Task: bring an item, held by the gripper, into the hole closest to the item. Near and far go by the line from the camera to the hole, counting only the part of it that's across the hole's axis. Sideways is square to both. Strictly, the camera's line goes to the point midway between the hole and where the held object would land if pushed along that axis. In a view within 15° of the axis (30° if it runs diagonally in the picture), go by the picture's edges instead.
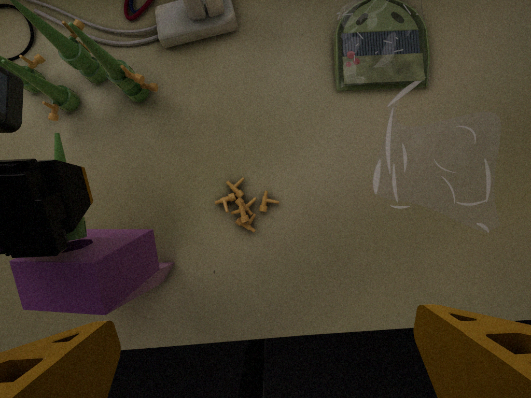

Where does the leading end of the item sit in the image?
[69, 238]
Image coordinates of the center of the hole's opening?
[72, 245]
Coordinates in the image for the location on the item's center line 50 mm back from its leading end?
[63, 188]
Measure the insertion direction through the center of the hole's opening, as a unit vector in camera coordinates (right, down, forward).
[0.07, 0.97, 0.22]
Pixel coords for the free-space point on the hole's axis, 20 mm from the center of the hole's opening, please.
[68, 226]
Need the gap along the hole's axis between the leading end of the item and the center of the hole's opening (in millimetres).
8.6 mm
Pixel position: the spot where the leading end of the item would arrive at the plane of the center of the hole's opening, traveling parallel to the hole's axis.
[71, 246]
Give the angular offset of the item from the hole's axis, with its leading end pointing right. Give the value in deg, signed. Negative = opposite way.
-5
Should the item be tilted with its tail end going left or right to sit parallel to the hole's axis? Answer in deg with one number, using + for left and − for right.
5
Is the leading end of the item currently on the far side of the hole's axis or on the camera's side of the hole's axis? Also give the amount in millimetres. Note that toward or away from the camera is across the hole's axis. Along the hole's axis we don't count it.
Hard to tell from this view: probably between 8.0 mm to the camera's side and 8.0 mm to the far side. I'd look again from closer, or from another side.
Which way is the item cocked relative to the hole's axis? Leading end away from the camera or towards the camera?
Towards
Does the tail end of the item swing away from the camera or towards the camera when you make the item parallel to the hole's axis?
Towards
